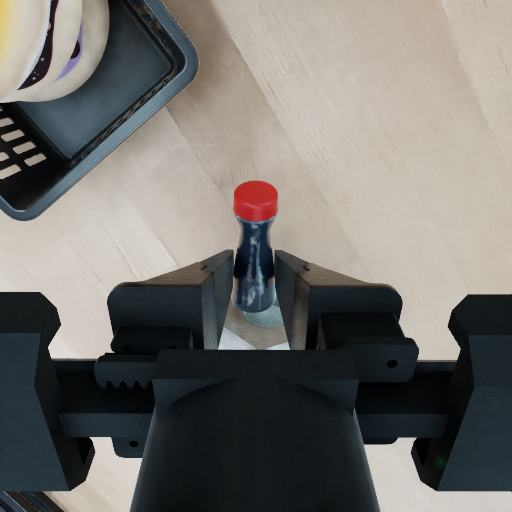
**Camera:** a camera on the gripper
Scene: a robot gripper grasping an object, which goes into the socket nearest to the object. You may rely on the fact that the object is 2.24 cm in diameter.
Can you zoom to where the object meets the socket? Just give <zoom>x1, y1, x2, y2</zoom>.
<zoom>120, 130, 380, 390</zoom>
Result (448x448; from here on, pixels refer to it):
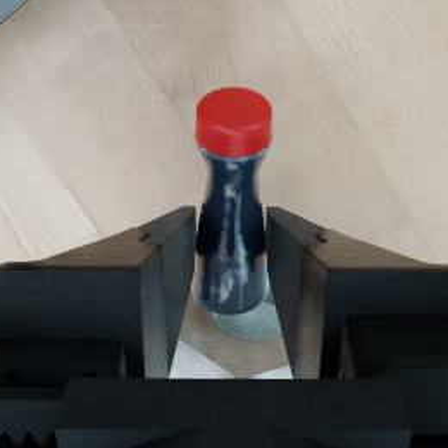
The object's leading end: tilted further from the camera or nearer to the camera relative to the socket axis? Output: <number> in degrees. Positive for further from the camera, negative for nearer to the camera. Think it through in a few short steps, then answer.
Leading end at (229, 286)
50 mm back along its center line: (233, 150)
If it were straight, that would be at (230, 139)
The difference has a component of 9.5 px nearer to the camera
At about 2.25 px/mm, that's 9.5 / 2.25 = 4.2 mm
Its back end leans asin(4.2 / 50) = 5° that way, so its leading end points further from the camera
Answer: 5
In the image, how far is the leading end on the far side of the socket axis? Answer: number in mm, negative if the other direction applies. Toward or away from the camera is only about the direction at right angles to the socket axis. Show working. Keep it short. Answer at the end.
Leading end at (229, 286), socket at (254, 307)
Gap along the axis ≈ 5.8 mm
Pushed straight in, it lands at (229, 300)
Its miss has a component of 6.2 px further from the camera
Scale that way ≈ 2.45 px/mm
Offset = 6.2 / 2.45 = 2.5 mm
Answer: 2.5
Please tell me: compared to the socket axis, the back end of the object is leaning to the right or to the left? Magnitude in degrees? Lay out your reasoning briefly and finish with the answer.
Leading end at (229, 286)
50 mm back along its center line: (233, 150)
If it were straight, that would be at (230, 139)
The difference has a component of 3.0 px to the right
At about 4.09 px/mm, that's 3.0 / 4.09 = 0.7 mm
Its back end leans asin(0.7 / 50) = 1° that way, so its leading end points to the left
Answer: 1° right
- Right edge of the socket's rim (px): (298, 308)
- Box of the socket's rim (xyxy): [211, 277, 298, 339]
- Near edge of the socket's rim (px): (254, 340)
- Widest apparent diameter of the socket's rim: 87 px
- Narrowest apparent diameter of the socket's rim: 62 px
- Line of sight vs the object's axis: 41°
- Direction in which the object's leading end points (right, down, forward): [-0.02, 0.72, 0.69]
